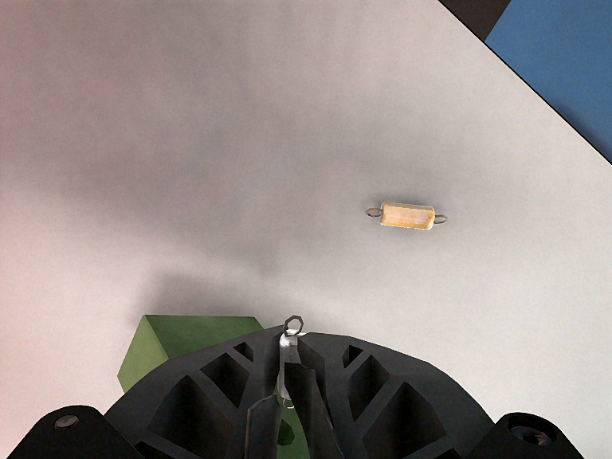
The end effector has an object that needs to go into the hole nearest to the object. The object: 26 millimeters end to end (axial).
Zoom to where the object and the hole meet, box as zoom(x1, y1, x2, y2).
zoom(220, 259, 420, 459)
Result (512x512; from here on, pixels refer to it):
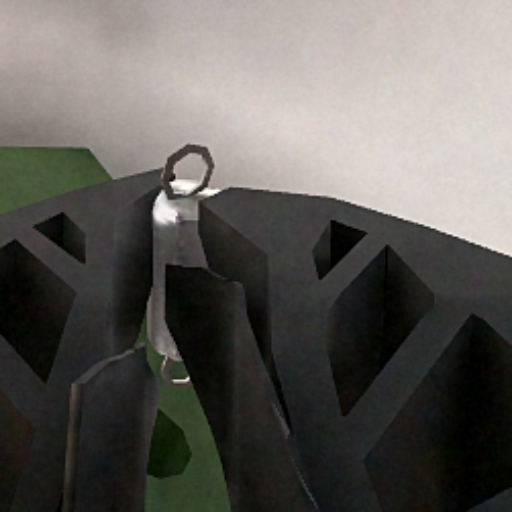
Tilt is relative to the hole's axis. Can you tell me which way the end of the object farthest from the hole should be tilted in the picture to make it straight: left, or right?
Right
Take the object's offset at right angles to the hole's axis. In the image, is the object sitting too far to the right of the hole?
Yes
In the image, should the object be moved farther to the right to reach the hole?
No
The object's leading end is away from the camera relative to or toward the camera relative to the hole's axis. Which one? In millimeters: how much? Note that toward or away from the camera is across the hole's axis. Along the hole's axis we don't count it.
4.3 mm away
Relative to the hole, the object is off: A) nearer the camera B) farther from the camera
B
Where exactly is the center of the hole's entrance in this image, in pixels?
(145, 437)
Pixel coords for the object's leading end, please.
(186, 388)
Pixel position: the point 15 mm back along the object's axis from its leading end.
(187, 253)
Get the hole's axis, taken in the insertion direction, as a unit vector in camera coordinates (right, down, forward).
[-0.43, 0.86, 0.27]
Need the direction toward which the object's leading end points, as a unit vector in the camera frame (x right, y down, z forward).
[-0.01, 0.96, 0.28]
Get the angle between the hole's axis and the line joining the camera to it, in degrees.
53
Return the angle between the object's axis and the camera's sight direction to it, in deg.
53
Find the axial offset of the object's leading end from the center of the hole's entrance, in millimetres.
4.0
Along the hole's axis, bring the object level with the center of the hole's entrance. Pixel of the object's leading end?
(169, 419)
